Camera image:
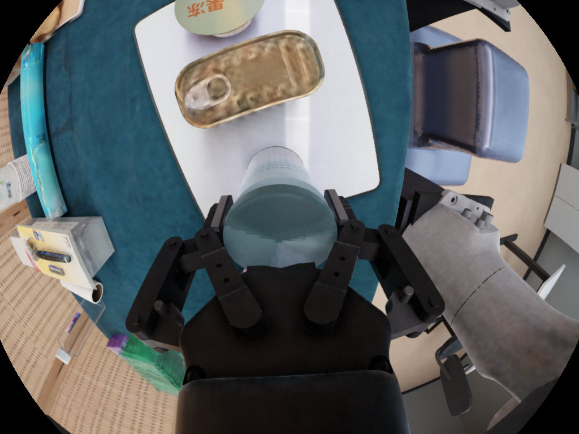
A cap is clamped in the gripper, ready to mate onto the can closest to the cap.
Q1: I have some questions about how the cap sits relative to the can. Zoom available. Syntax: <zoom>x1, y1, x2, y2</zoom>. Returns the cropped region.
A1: <zoom>210, 150, 390, 330</zoom>
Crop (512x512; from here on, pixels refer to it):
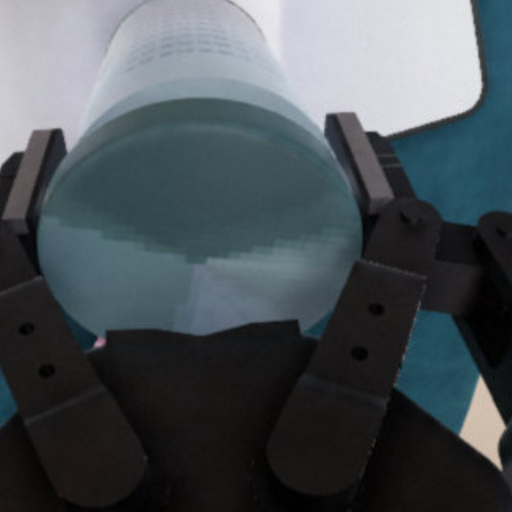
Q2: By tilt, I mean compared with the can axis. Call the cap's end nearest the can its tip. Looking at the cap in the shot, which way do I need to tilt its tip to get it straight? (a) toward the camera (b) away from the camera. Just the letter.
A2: b
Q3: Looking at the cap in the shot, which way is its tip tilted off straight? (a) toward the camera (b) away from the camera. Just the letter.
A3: a
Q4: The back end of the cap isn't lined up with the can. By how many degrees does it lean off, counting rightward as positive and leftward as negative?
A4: -2°
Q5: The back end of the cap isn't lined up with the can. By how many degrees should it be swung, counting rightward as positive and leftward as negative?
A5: +2°
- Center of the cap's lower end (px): (199, 233)
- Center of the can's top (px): (202, 216)
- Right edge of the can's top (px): (344, 204)
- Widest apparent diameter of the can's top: 286 px
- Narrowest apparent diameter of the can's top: 249 px
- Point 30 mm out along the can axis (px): (210, 297)
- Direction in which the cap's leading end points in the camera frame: [-0.06, -0.61, 0.79]
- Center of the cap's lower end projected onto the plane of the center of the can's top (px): (197, 214)
